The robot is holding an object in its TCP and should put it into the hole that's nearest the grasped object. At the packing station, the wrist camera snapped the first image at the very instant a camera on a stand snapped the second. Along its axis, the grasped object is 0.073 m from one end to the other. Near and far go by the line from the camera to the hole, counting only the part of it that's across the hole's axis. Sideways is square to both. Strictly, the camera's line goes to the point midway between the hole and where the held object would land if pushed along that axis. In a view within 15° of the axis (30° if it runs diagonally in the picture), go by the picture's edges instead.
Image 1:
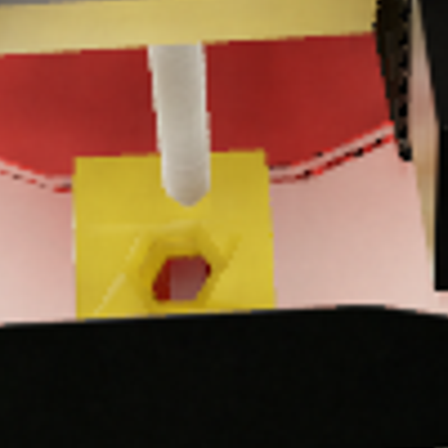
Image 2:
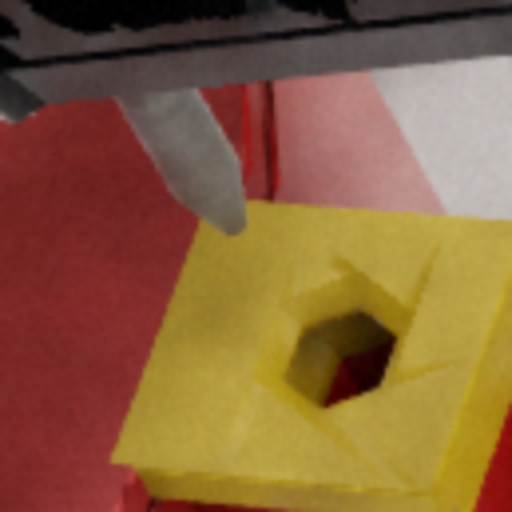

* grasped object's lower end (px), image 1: [188, 200]
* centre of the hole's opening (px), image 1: [173, 266]
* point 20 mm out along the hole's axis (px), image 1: [167, 193]
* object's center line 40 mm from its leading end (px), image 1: [173, 22]
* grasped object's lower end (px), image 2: [236, 227]
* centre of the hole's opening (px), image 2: [332, 345]
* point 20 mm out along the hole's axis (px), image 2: [208, 134]
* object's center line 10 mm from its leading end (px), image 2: [172, 121]
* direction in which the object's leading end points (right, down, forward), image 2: [0.40, 0.48, 0.78]
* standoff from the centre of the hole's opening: 8.5 mm
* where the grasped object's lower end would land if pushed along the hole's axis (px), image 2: [288, 315]
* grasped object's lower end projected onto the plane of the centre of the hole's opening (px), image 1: [190, 230]

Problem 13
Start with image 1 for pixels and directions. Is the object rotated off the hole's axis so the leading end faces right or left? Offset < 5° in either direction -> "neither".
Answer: neither

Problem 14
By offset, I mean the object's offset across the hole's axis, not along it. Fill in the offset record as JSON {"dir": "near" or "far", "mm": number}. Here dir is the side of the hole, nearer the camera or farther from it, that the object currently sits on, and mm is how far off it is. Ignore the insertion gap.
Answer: {"dir": "far", "mm": 3.2}

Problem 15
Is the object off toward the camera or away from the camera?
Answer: away from the camera

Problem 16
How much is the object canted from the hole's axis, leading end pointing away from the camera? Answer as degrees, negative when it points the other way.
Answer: 0
